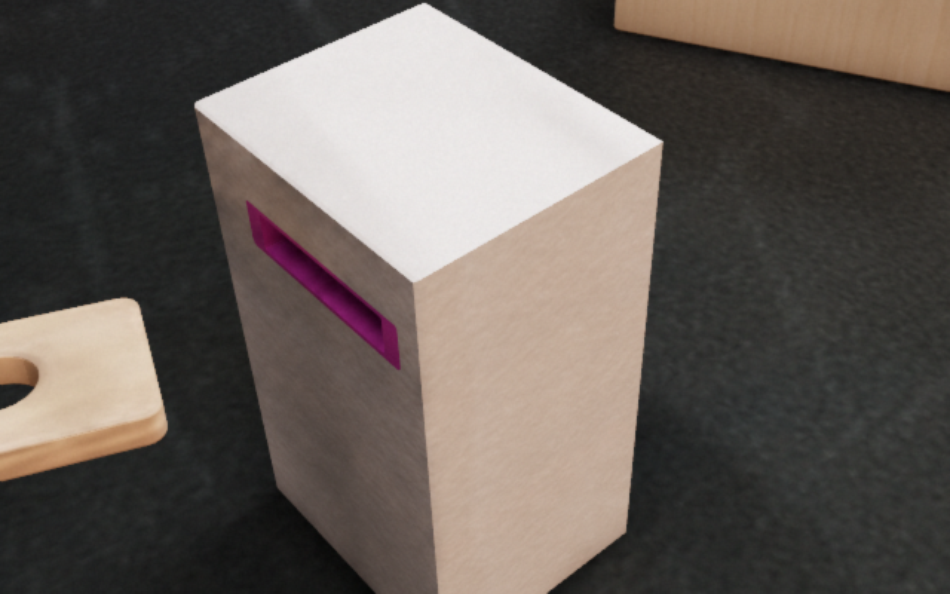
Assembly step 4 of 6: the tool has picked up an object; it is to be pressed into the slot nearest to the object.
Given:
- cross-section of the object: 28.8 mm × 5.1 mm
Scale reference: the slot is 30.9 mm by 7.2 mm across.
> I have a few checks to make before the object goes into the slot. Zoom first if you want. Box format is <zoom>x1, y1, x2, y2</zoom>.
<zoom>0, 0, 520, 520</zoom>
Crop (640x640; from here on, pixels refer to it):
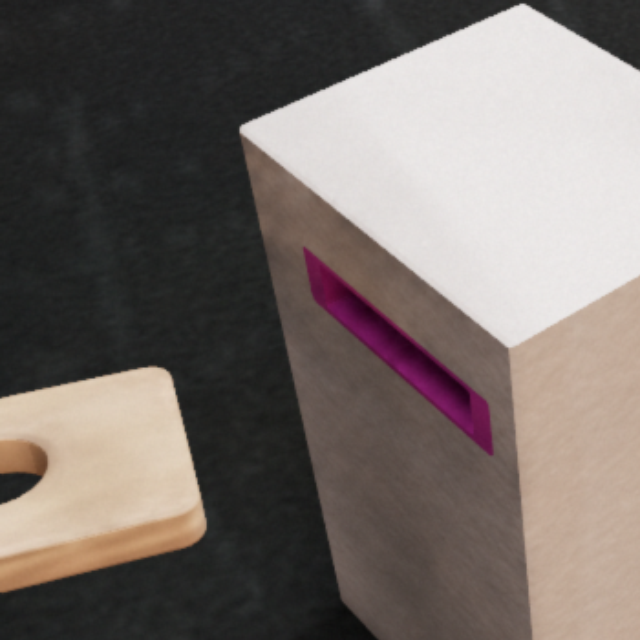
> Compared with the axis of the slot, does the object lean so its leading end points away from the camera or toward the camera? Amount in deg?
12 degrees toward
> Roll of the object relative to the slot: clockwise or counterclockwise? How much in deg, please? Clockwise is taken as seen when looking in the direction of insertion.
6 degrees counterclockwise
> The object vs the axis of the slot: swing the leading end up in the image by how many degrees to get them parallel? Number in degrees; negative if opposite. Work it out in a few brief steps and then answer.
Leading end at (189,446)
10 mm back along its center line: (98,467)
If it were straight, that would be at (109,490)
The difference has a component of 24.9 px up in the image
At about 9.03 px/mm, that's 24.9 / 9.03 = 2.8 mm
Its rear end leans asin(2.8 / 10) = 16° that way, so its leading end points down in the image
Answer: 16
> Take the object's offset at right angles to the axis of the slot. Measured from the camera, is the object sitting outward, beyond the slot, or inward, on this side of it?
Outward
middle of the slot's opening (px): (393,347)
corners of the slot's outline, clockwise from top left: (318,263), (469,391), (474,437), (327,307)
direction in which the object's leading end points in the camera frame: [0.93, -0.22, 0.28]
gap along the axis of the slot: 25.8 mm
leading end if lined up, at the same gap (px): (202,450)
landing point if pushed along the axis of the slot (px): (377,345)
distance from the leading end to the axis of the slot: 4.7 mm
